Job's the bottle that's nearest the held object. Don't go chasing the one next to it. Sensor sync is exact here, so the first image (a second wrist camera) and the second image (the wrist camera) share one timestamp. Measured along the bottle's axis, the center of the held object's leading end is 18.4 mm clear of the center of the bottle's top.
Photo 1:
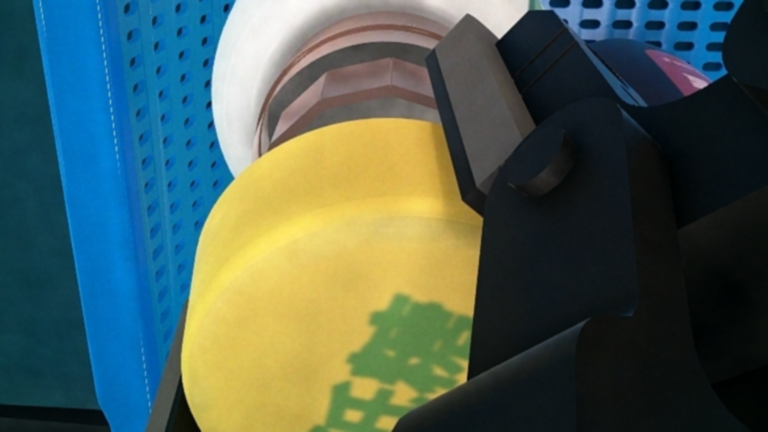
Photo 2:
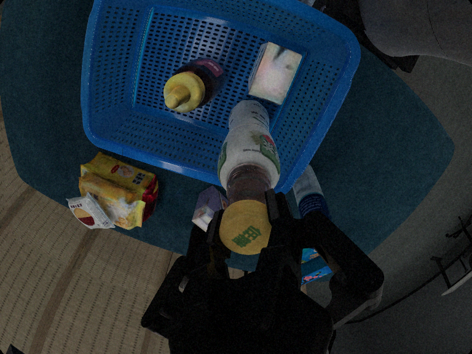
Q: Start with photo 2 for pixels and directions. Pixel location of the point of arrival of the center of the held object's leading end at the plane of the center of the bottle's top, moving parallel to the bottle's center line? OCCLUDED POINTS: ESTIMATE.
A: [248, 205]
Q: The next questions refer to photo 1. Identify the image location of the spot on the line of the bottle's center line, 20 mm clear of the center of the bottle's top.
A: [382, 289]
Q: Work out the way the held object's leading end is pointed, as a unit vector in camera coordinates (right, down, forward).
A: [-0.08, -0.56, 0.83]
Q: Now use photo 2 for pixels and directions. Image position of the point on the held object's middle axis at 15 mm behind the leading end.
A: [247, 235]
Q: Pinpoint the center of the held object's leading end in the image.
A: [248, 221]
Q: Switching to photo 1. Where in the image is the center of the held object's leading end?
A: [379, 278]
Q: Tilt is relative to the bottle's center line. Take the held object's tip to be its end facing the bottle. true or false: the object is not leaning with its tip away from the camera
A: true
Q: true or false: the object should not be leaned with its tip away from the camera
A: false
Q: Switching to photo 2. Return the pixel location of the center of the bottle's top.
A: [248, 204]
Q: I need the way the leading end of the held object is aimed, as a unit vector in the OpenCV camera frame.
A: [0.10, -0.43, 0.90]
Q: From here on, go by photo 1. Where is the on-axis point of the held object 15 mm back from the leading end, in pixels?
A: [391, 373]
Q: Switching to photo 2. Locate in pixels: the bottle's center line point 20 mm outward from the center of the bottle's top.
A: [248, 223]
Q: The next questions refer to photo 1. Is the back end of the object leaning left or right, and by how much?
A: Right, 5.7°
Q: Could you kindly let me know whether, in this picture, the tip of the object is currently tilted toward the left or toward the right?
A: The tip is tilted toward the left.
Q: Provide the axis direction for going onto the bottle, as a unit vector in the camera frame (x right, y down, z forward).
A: [0.01, -0.42, 0.91]
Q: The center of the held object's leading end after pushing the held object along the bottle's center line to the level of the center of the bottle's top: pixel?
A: [381, 210]
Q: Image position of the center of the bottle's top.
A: [384, 213]
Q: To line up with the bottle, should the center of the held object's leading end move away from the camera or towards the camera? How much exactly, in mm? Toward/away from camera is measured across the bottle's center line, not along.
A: 0 mm
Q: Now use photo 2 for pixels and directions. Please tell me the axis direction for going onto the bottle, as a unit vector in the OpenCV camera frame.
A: [0.06, -0.59, 0.81]
